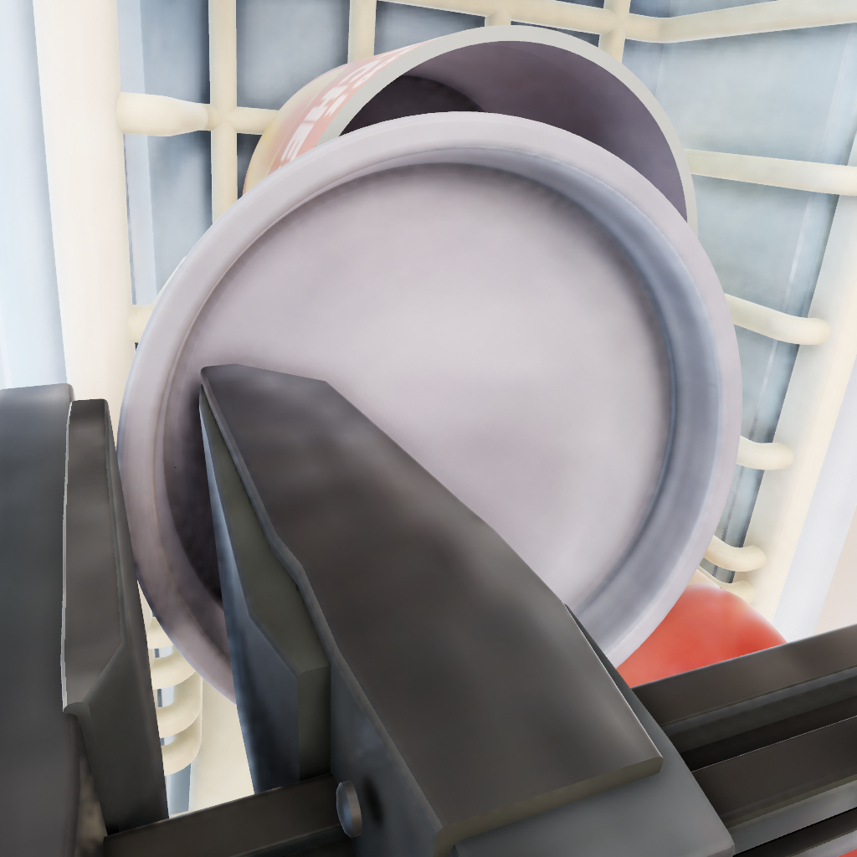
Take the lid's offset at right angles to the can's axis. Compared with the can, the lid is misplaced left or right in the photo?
Left

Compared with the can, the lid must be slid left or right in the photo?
Right

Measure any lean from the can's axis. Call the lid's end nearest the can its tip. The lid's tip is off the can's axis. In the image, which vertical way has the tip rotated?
Down

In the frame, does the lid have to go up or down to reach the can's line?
It has to go up in the frame.

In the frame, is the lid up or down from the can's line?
It's down from the line in the frame.
